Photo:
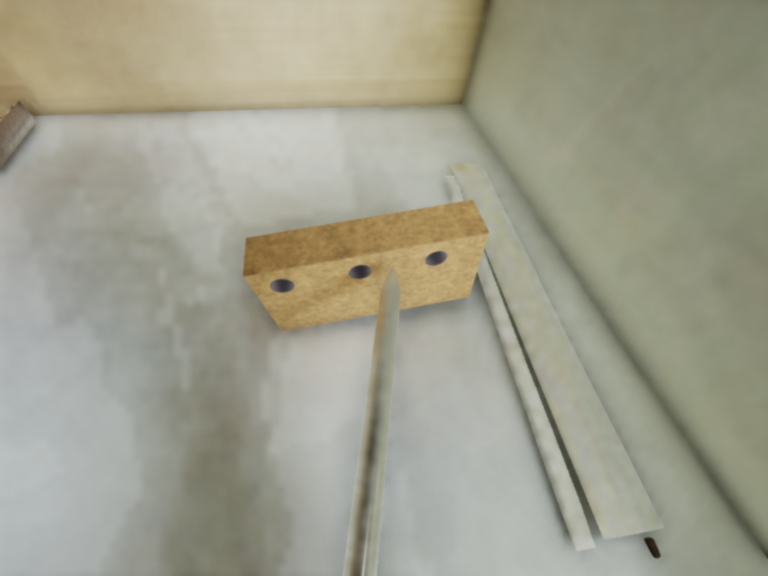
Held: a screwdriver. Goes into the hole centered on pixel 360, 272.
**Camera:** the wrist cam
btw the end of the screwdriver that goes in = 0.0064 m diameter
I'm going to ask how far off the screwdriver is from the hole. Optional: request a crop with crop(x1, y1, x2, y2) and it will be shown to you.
crop(310, 170, 510, 370)
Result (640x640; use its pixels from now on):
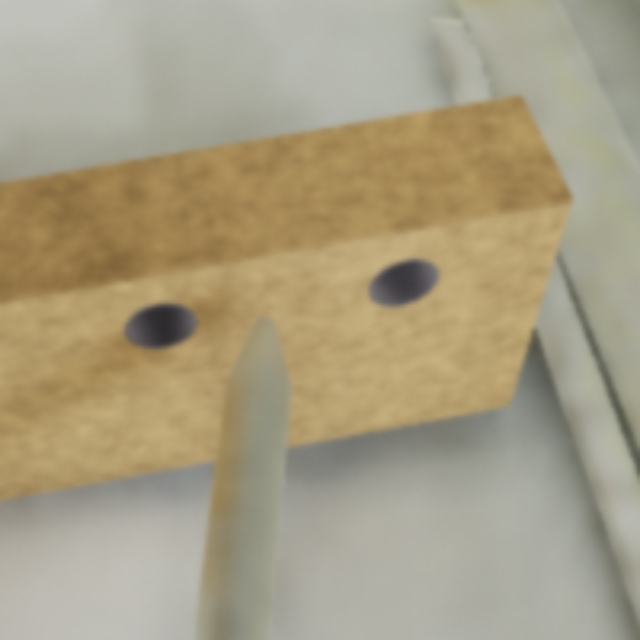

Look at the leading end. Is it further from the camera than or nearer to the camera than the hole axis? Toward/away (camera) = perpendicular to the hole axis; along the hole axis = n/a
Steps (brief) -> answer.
Leading end at (265, 323), hole at (161, 326)
Gap along the axis ≈ 6.8 mm
Pushed straight in, it lands at (252, 272)
Its miss has a component of 34.5 px nearer to the camera
Scale that way ≈ 5.82 px/mm
Offset = 34.5 / 5.82 = 5.9 mm
=> nearer

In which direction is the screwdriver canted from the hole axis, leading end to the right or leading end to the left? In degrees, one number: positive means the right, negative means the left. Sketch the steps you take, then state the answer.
Leading end at (265, 323)
30 mm back along its center line: (236, 600)
If it were straight, that would be at (334, 599)
The difference has a component of 95.6 px to the left
At about 11.81 px/mm, that's 95.6 / 11.81 = 8.1 mm
Its back end leans asin(8.1 / 30) = 16° that way, so its leading end points to the right
=> 16

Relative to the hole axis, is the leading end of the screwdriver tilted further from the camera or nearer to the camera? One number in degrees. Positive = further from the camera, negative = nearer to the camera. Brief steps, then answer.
If it were straight, the screwdriver would be seen about 54° from end-on
It's seen about 52° from end-on
Its back end leans 54 - 52 = 2° nearer to the camera, so its leading end points further from the camera
=> 2

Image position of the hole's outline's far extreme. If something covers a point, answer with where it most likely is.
(166, 346)

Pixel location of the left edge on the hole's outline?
(128, 333)

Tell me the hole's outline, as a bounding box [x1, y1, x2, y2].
[127, 305, 194, 347]

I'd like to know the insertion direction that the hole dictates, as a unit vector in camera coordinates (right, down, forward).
[-0.18, -0.81, 0.56]

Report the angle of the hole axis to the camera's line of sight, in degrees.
53°

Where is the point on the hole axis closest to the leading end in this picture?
(170, 377)
